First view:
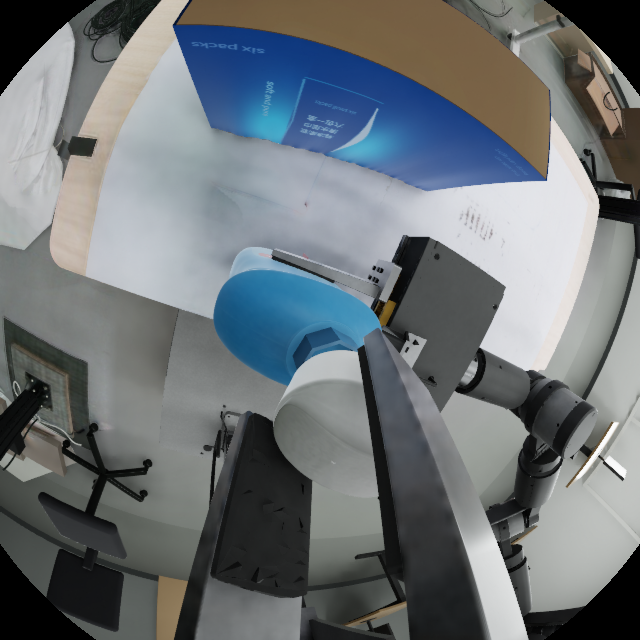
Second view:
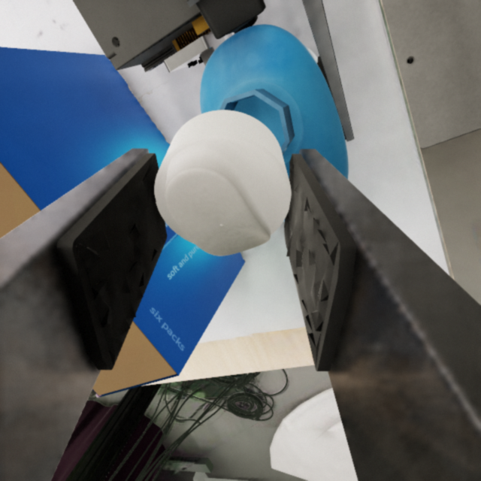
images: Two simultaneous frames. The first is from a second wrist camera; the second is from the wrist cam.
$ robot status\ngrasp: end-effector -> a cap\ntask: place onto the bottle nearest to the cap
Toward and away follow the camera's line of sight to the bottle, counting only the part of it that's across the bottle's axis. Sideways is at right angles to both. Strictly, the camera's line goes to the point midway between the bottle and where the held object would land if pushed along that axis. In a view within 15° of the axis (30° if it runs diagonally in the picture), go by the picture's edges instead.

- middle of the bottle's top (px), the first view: [333, 372]
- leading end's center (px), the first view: [343, 399]
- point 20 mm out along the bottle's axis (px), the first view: [350, 405]
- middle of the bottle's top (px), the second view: [249, 134]
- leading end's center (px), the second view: [225, 168]
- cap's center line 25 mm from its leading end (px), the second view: [220, 226]
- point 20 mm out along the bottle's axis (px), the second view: [230, 145]
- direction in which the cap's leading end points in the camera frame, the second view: [0.01, -0.67, 0.74]
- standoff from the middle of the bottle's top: 22.3 mm
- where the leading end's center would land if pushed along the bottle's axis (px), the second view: [247, 152]
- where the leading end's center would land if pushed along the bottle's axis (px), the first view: [324, 362]
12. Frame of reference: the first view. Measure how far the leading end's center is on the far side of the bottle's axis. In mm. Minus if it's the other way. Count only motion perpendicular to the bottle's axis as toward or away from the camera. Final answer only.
-5.8
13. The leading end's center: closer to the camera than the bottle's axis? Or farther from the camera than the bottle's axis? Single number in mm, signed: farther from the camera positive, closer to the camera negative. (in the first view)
-5.8
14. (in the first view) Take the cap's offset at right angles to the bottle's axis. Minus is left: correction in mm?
1.1 mm
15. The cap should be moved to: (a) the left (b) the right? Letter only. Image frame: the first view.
b
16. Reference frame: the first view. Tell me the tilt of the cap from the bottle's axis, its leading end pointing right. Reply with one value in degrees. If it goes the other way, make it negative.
19
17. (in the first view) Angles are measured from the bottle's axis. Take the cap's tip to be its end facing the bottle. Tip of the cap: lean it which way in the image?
Left
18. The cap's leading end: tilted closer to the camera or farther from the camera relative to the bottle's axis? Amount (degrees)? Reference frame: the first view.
farther, 10°
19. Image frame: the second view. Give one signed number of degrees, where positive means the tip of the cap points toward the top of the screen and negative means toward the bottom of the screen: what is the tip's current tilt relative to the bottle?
15
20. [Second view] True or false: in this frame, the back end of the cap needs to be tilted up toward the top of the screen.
True
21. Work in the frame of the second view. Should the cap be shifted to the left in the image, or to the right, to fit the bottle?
It should be shifted to the right.
